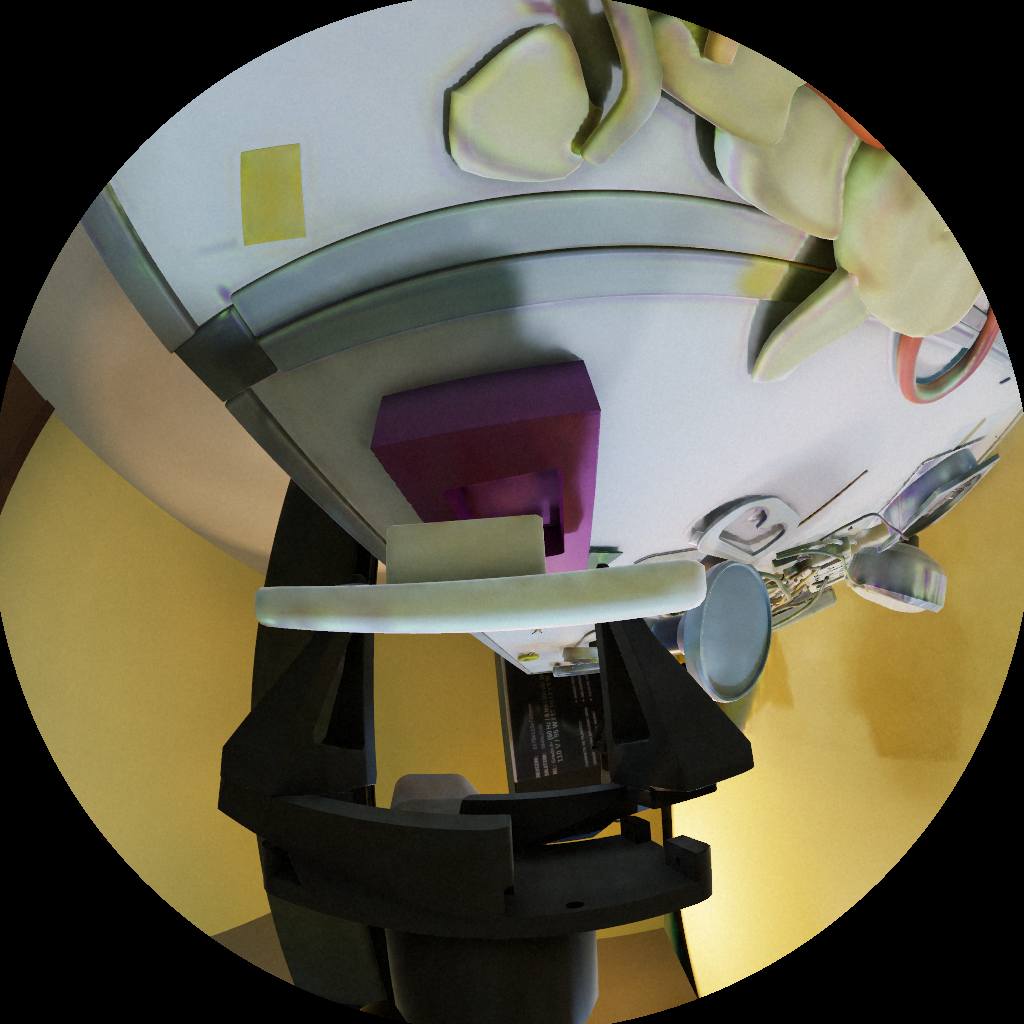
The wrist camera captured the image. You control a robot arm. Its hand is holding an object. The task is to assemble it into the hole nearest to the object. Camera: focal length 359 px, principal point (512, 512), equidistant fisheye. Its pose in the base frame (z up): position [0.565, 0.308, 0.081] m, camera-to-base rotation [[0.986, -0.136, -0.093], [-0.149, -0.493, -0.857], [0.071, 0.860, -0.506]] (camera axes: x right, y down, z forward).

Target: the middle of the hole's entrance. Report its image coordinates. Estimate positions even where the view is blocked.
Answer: (515, 528)

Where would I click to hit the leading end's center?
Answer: (475, 545)

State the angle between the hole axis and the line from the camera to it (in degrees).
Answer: 62.3°

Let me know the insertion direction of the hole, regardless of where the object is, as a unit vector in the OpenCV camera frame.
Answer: [-0.07, -0.86, 0.51]

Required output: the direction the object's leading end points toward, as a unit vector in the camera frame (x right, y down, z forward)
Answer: [-0.06, -0.95, 0.31]

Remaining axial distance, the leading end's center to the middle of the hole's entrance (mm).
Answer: 15.6 mm

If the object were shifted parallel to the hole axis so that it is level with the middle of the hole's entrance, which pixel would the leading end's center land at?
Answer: (474, 499)

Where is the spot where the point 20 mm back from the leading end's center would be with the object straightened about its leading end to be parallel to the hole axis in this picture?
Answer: (477, 613)

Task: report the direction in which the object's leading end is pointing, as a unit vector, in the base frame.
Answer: [0.04, 0.21, -0.98]

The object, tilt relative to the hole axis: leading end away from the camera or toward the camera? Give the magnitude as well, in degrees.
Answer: Toward, 12.4°

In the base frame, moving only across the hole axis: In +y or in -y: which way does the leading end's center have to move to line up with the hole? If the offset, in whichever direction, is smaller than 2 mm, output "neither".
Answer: -y

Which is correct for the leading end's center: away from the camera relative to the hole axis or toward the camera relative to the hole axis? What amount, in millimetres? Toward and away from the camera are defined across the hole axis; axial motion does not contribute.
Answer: Toward, 20.6 mm

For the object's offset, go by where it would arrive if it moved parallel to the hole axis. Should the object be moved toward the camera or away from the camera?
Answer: away from the camera

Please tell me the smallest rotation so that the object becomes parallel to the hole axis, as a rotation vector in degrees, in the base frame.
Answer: [-12, 2, 0]

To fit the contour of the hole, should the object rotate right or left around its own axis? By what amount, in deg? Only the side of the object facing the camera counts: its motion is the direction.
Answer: Left, 6.8°

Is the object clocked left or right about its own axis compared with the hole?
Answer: Right

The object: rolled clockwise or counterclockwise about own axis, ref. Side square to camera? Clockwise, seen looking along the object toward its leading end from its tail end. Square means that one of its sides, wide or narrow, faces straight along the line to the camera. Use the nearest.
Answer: Counterclockwise
